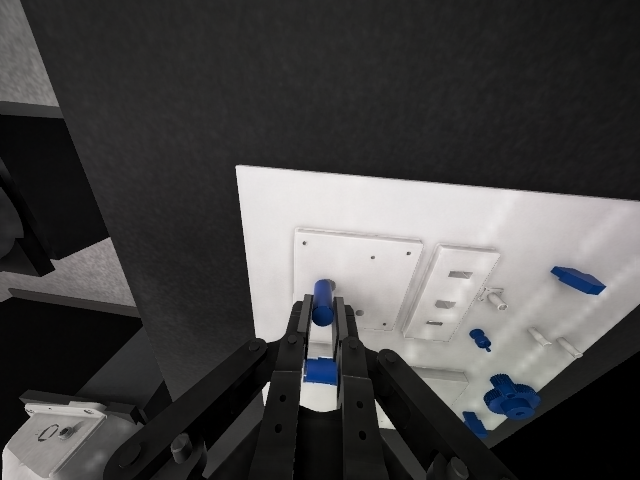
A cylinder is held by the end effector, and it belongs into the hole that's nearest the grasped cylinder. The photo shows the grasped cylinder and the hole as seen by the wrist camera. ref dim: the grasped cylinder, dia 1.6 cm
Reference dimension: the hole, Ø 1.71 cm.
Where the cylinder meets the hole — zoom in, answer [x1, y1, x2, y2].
[270, 280, 370, 380]
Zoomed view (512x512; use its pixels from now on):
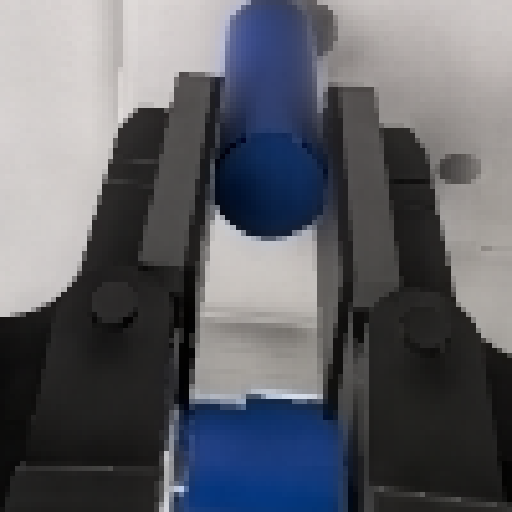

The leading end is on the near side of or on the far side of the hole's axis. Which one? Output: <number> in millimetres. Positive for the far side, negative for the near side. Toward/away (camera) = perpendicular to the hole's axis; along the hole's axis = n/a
-4

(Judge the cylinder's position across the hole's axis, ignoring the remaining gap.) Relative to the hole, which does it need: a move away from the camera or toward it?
away

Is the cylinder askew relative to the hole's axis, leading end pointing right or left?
Left

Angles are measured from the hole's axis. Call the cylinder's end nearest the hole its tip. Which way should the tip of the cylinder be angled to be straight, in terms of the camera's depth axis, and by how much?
Toward the camera, 17.8°

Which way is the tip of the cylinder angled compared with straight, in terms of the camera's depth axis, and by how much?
Away from the camera, 17.8°

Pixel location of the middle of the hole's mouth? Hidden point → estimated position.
(291, 31)

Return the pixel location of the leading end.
(270, 37)

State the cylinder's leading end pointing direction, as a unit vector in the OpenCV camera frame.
[0.01, -0.18, 0.98]

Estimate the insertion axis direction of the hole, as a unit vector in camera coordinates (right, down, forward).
[0.06, -0.47, 0.88]

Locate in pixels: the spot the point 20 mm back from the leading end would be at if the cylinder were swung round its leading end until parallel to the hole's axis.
(264, 119)

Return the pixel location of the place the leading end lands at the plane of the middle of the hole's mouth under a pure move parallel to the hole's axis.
(271, 14)

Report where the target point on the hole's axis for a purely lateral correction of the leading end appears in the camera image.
(290, 54)
